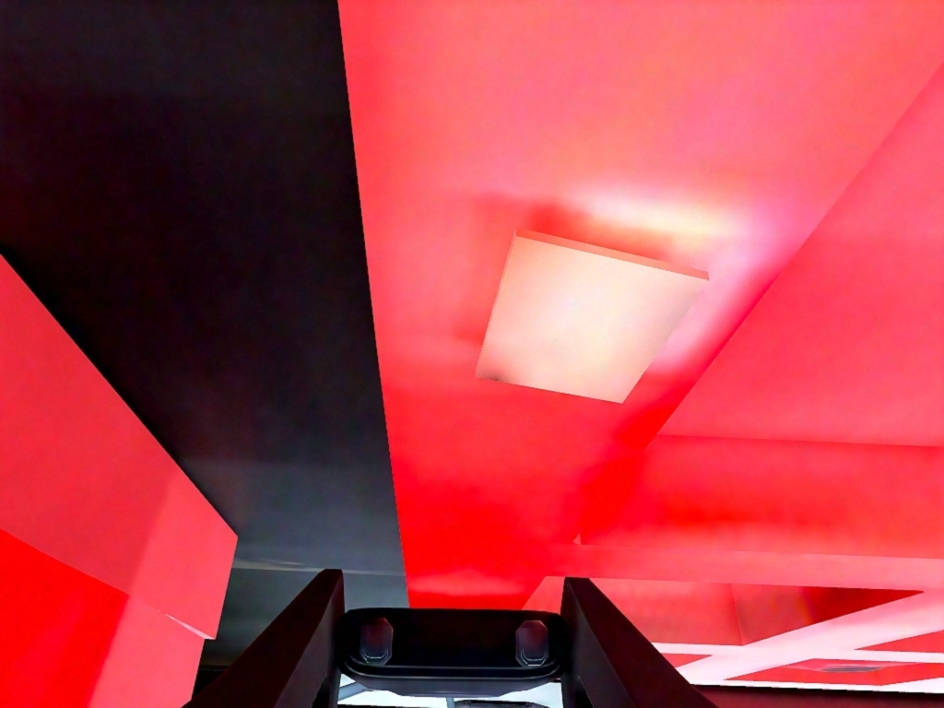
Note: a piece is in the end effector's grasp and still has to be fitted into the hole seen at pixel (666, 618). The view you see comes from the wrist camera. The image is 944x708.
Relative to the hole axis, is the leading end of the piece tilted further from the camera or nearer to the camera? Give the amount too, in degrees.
nearer, 1°
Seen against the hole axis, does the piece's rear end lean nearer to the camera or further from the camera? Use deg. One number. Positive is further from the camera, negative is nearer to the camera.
1
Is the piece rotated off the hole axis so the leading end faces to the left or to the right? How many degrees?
left, 1°
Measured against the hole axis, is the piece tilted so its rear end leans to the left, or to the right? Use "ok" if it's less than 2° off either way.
ok
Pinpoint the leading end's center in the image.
(451, 625)
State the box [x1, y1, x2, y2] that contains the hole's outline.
[501, 572, 930, 646]
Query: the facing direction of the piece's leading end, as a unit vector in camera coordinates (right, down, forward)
[0.01, -0.88, 0.47]
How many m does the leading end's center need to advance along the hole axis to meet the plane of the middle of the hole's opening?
0.0016 m
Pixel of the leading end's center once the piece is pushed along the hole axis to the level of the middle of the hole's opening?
(451, 615)
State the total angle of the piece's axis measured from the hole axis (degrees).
2°
